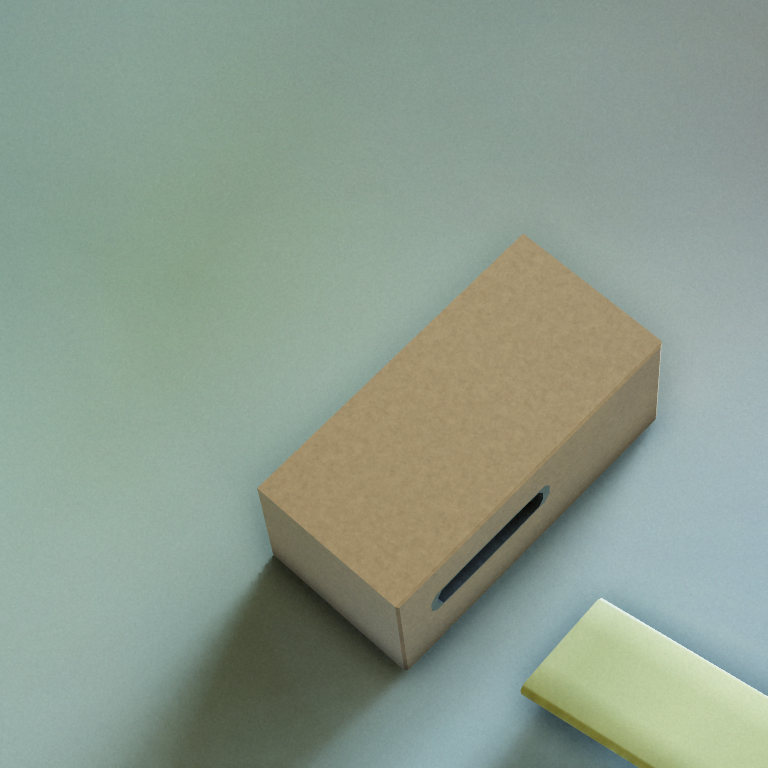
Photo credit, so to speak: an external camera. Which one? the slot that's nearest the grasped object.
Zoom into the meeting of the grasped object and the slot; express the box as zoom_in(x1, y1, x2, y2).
zoom_in(298, 298, 768, 768)
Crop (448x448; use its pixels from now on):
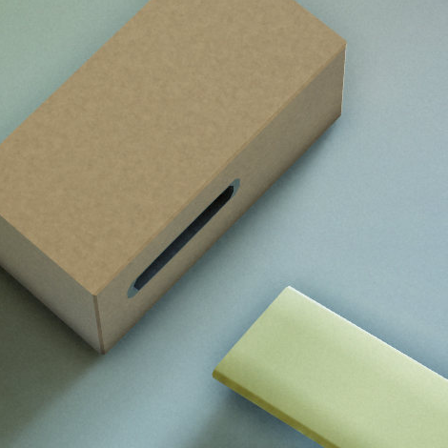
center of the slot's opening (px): [184, 238]
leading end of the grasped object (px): [251, 331]
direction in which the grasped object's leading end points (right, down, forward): [-0.76, -0.43, 0.49]
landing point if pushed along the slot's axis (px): [175, 267]
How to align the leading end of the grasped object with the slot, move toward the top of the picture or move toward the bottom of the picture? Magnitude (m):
0.0057 m up
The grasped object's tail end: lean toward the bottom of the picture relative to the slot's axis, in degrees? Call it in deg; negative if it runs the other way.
-8.1
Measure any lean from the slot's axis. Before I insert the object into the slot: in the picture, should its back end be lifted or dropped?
Dropped
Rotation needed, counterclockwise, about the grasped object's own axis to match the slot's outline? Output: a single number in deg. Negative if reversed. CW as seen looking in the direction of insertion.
5.3
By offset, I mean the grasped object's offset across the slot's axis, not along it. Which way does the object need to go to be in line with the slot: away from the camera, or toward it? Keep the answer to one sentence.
It needs to go toward the camera.
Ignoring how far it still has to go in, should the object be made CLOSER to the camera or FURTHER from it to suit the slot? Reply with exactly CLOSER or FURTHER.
CLOSER
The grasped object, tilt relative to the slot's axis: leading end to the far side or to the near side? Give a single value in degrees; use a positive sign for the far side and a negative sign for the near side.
9.3
